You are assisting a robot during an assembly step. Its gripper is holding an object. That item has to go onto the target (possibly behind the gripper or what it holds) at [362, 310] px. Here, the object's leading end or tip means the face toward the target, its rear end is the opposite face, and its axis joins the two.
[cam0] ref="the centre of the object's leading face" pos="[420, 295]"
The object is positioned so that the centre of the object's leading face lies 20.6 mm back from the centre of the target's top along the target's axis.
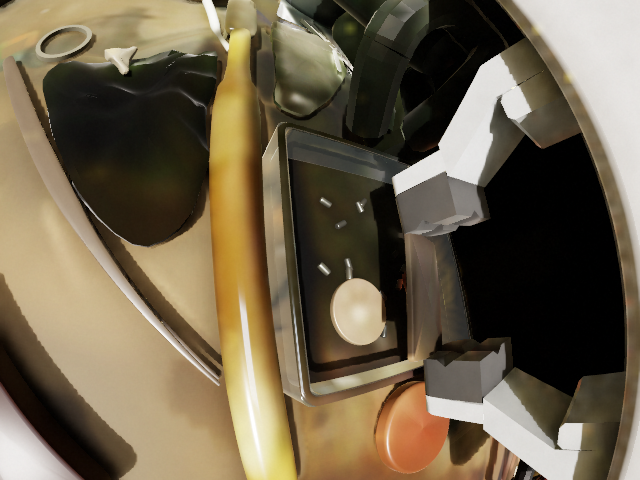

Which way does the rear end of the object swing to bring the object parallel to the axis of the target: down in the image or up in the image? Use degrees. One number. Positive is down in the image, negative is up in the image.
-6
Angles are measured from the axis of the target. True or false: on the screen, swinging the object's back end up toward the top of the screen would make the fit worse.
False
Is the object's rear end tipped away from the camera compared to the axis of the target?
yes
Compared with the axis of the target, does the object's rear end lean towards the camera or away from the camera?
away
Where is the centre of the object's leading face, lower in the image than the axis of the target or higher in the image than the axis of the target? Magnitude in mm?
0 mm
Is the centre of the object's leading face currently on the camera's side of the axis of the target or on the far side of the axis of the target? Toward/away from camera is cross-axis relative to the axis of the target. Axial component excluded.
far side
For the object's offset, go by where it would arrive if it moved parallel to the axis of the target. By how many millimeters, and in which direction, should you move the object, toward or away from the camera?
2 mm toward the camera
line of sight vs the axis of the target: 40°
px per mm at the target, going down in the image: 3.4
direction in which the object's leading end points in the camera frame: [-0.69, 0.24, 0.69]
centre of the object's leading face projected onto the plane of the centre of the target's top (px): [366, 309]
